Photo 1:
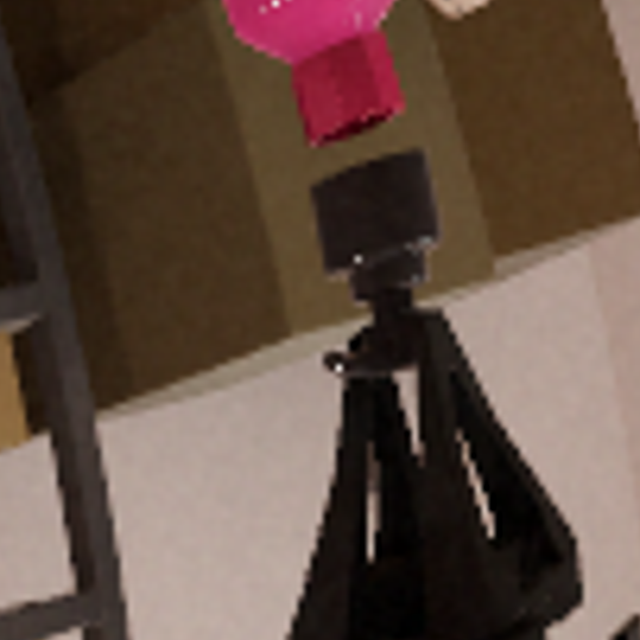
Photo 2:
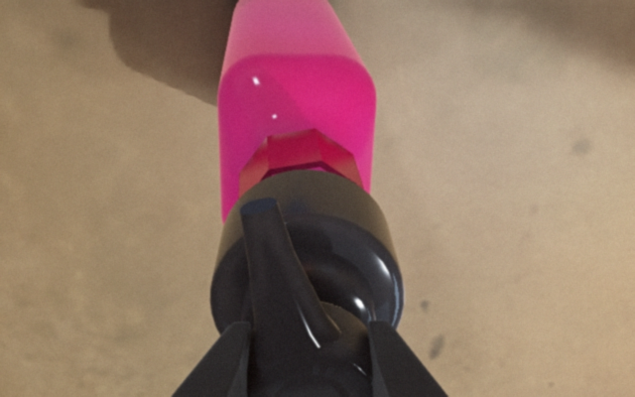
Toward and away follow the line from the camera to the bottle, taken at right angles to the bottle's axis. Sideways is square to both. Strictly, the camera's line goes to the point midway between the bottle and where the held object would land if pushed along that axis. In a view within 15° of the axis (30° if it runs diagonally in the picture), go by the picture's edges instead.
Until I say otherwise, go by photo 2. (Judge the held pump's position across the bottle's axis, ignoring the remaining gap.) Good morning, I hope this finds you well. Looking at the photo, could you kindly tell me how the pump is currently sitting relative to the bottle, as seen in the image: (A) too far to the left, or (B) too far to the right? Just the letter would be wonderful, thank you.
A

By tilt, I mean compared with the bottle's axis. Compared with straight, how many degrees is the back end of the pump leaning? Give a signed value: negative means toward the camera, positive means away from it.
-3°

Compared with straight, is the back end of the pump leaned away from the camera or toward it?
Toward the camera

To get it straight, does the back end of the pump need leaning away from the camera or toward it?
Away from the camera

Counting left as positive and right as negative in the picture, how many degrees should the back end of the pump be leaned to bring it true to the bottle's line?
-2°

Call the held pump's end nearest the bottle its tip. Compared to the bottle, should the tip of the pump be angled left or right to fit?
Left.
